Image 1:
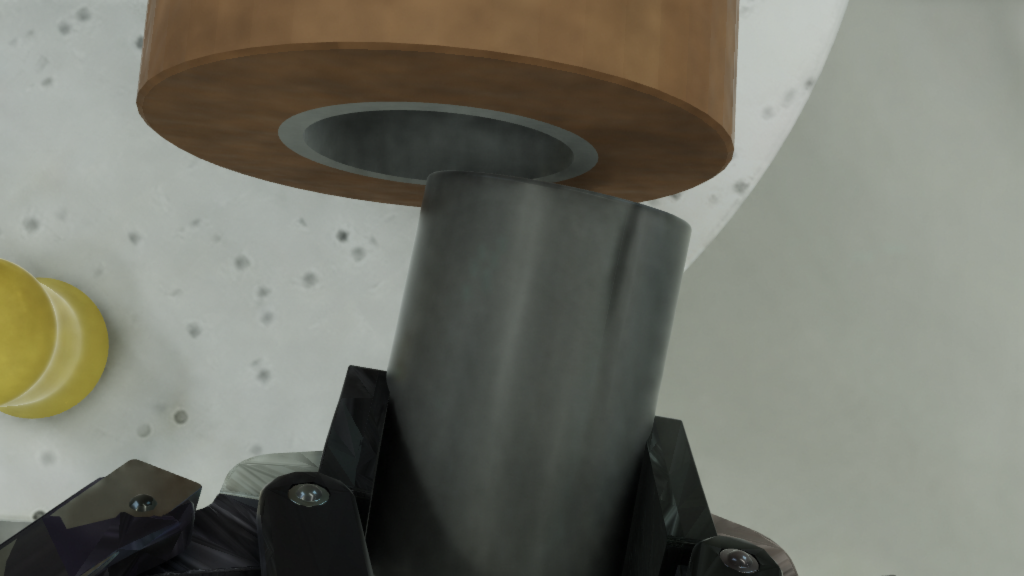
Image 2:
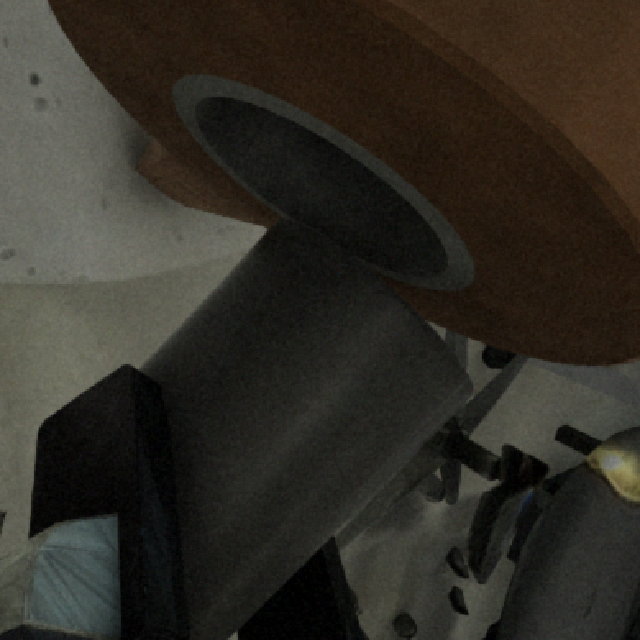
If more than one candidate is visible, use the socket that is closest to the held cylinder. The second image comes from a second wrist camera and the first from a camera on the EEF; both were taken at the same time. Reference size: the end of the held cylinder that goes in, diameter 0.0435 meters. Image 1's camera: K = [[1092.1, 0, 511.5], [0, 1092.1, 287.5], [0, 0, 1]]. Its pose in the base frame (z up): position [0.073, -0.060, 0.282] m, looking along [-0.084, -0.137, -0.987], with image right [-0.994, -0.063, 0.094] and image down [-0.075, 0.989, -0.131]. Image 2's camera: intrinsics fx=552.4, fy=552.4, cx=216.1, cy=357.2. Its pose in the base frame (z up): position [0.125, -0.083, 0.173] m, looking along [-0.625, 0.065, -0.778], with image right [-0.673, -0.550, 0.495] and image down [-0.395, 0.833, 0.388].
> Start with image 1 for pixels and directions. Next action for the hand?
Tilt the held cylinder's tail end 8 deg right and 6 deg towards the camera, pivoting on its leading end. Move the held cylinder 20.2 mm left and 2.8 mm away from the camera. Then slide it straight in.
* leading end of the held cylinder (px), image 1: [559, 201]
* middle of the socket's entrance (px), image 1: [439, 150]
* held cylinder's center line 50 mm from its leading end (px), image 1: [498, 504]
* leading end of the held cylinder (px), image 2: [371, 306]
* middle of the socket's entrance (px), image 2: [315, 196]
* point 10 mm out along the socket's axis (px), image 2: [279, 251]
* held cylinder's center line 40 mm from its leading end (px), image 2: [211, 471]
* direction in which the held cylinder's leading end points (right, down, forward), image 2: [0.69, -0.72, -0.08]
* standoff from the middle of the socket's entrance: 7.7 mm
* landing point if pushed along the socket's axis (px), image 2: [396, 268]
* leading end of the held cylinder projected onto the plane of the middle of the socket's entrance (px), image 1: [562, 154]
